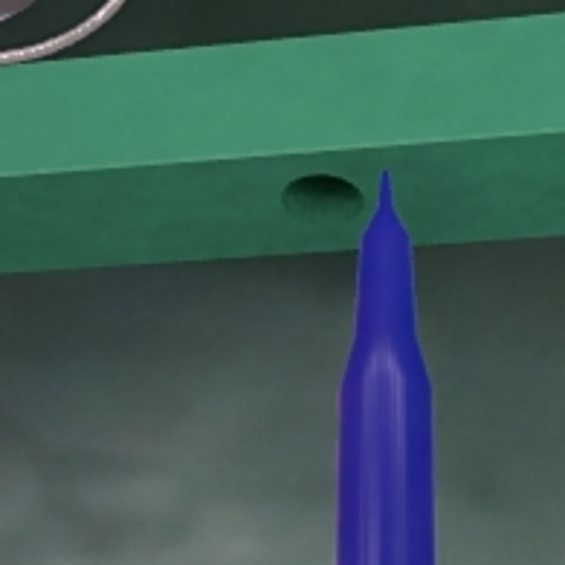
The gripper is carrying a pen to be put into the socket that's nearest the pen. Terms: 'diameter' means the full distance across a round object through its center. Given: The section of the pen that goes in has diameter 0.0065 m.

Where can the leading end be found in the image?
(385, 172)
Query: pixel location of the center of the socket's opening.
(322, 200)
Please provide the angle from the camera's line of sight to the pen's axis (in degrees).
63.0°
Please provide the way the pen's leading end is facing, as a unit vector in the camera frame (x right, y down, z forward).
[0.00, -0.92, 0.39]
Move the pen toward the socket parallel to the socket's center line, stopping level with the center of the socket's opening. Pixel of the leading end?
(386, 149)
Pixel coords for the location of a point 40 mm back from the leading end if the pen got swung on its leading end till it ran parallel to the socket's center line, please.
(376, 487)
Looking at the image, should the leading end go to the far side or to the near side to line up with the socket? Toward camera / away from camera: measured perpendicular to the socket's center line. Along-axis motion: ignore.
Far side
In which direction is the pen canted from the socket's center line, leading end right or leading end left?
Left
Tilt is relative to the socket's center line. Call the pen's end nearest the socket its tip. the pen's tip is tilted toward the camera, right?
yes
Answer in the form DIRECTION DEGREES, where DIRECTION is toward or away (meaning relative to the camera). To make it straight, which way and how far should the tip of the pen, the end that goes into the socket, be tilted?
away 12.1
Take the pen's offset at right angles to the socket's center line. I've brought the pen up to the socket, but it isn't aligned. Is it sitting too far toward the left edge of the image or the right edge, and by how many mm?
The right edge, 7.6 mm
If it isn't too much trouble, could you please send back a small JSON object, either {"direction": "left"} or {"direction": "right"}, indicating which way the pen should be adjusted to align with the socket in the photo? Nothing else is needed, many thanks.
{"direction": "left"}
